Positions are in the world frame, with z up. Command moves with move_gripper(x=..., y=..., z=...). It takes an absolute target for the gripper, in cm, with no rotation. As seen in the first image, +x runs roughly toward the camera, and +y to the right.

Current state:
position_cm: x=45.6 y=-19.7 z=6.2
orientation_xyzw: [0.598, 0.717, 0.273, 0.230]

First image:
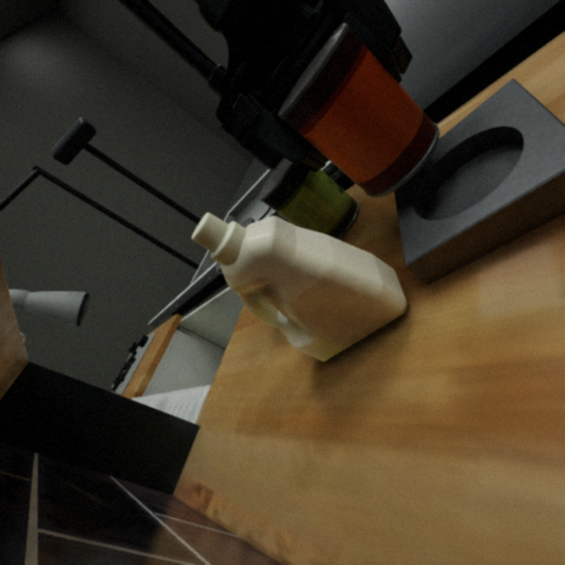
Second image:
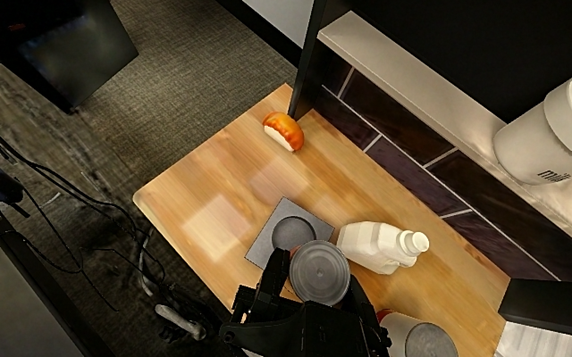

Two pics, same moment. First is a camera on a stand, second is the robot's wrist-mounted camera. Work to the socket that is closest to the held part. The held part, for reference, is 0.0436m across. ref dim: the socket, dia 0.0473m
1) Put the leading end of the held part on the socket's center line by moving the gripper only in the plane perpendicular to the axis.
move_gripper(x=48.1, y=-18.0, z=6.2)
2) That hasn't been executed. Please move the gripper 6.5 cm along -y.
move_gripper(x=45.6, y=-26.2, z=6.2)
